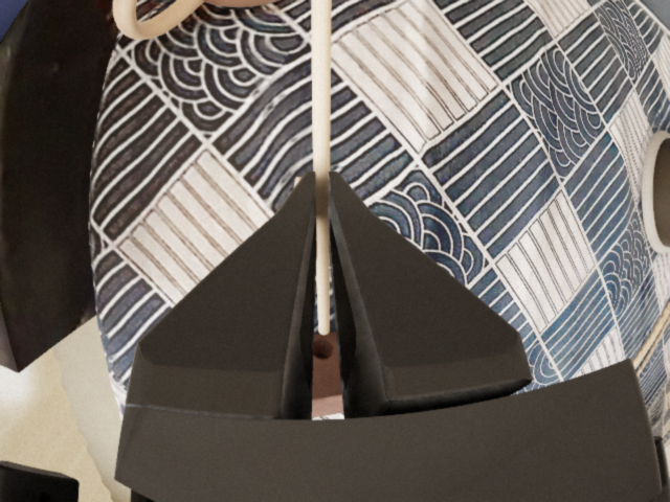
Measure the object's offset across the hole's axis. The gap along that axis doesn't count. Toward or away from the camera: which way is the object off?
Away from the camera

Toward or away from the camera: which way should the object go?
Toward the camera

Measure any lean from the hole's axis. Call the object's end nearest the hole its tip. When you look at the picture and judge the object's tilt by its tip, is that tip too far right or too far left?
The tip is too far right.
